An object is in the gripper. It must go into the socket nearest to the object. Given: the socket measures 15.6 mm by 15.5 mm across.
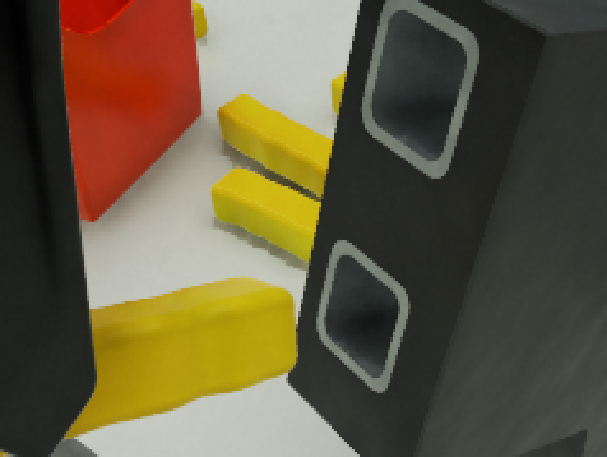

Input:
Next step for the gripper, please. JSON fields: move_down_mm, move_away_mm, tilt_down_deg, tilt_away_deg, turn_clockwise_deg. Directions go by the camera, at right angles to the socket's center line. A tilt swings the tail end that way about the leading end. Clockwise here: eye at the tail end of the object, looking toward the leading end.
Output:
{"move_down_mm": 2.1, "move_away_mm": 8.9, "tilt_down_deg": 0, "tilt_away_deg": 0, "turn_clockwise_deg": 21}
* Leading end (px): [280, 321]
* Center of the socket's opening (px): [359, 316]
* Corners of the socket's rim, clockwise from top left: [340, 246], [403, 299], [379, 385], [321, 331]
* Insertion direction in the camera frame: [0.82, -0.29, 0.49]
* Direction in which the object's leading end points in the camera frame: [0.82, -0.29, 0.49]
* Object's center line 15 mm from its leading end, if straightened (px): [185, 345]
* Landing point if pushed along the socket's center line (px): [392, 293]
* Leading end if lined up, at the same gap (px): [251, 344]
